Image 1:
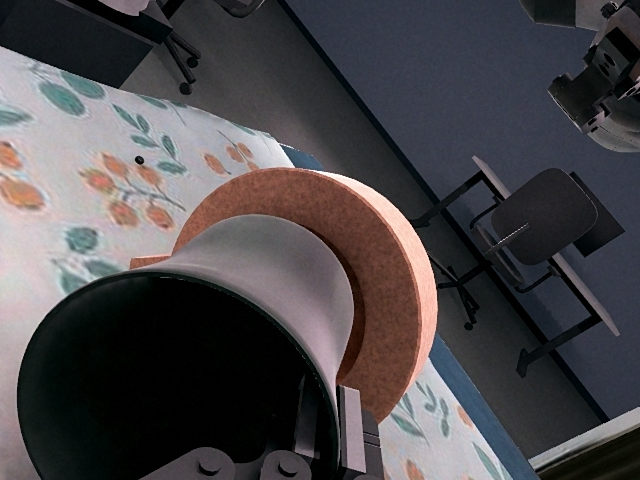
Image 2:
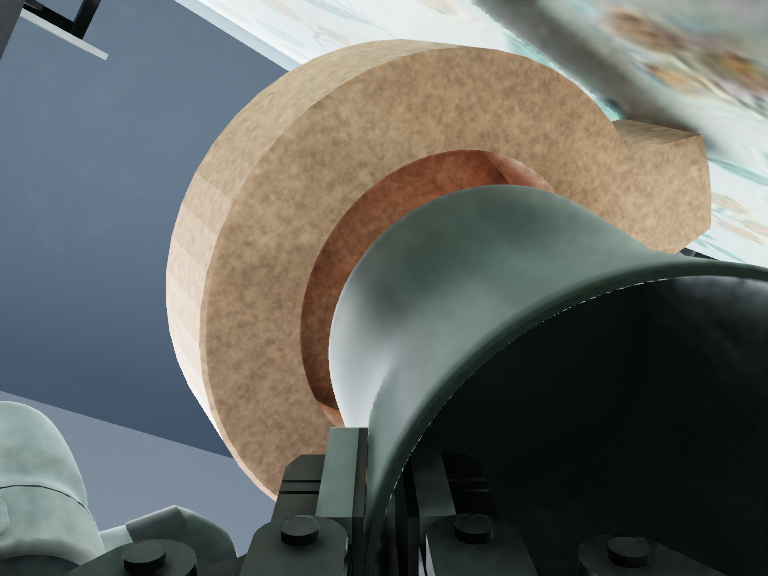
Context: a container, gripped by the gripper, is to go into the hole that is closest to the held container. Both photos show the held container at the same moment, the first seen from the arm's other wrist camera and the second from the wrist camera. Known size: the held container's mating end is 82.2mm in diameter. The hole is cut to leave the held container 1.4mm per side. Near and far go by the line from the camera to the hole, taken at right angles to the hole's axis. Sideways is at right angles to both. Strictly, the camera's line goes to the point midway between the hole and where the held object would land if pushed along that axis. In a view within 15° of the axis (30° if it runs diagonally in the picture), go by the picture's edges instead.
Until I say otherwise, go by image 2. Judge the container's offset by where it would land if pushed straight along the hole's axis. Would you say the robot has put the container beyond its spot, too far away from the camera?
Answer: Yes

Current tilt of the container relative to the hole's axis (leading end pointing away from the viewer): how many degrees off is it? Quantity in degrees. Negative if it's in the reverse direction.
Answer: +16

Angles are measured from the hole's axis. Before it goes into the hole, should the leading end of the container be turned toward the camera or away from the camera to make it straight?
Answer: toward

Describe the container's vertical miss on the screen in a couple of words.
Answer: Too far down

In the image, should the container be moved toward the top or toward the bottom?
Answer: Top
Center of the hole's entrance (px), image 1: (279, 311)
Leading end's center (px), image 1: (261, 304)
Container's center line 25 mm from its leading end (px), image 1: (245, 326)
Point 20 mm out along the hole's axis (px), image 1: (257, 320)
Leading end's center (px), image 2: (490, 344)
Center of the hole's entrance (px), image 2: (451, 311)
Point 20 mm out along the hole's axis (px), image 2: (493, 337)
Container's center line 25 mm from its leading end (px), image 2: (520, 381)
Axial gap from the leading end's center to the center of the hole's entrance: 0.014 m
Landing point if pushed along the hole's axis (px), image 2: (461, 326)
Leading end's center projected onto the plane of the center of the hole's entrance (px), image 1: (276, 299)

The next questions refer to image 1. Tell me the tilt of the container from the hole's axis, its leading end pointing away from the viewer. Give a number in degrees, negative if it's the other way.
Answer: +10
